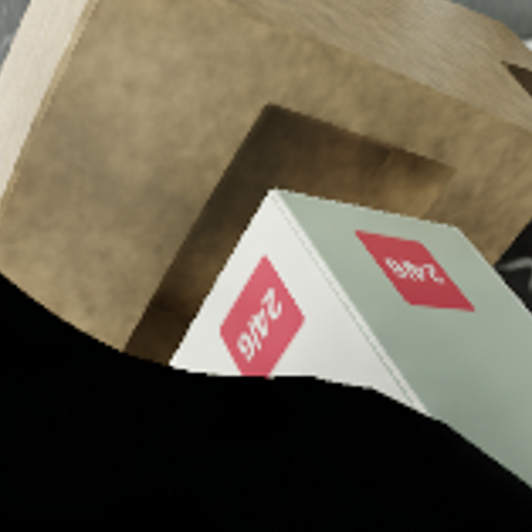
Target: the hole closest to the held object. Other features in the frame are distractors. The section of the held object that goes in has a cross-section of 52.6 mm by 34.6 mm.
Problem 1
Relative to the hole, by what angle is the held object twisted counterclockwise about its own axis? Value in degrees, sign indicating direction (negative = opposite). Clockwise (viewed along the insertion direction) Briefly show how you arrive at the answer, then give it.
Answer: Across its leading end, its midline runs from x=207, y=461 to x=374, y=207
Matched to the hole, that would run from x=209, y=461 to x=372, y=206
So it's rolled about 1° clockwise
Answer: -1
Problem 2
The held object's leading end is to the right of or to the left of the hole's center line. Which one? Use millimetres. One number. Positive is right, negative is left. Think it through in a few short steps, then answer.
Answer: Leading end at x=280, y=348, hole at x=279, y=271
Gap along the axis ≈ 13.9 mm
Pushed straight in, it lands at x=255, y=282
Its miss has a component of 27.1 px left
Scale that way ≈ 6.39 px/mm
Offset = 27.1 / 6.39 = 4.2 mm
Answer: -4.2
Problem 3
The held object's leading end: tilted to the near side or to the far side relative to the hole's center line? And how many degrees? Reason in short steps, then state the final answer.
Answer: If it were straight, the held object would be seen about 53° from end-on
It's seen about 55° from end-on
Its rear end leans 55 - 53 = 2° to the far side, so its leading end points to the near side
Answer: 2 degrees to the near side
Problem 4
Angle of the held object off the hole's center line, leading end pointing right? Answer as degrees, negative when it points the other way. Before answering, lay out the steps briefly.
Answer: Leading end at x=280, y=348
10 mm back along its center line: x=311, y=400
If it were straight, that would be at x=302, y=402
The difference has a component of 9.4 px right
At about 7.22 px/mm, that's 9.4 / 7.22 = 1.3 mm
Its rear end leans asin(1.3 / 10) = 7° that way, so its leading end points left
Answer: -7
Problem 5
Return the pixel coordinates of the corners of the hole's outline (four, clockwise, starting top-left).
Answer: x=267, y=100, x=458, y=169, x=291, y=389, x=113, y=367
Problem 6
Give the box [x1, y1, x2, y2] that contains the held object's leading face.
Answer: [112, 184, 457, 464]
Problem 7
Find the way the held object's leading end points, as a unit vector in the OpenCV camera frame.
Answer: [-0.52, -0.62, 0.59]
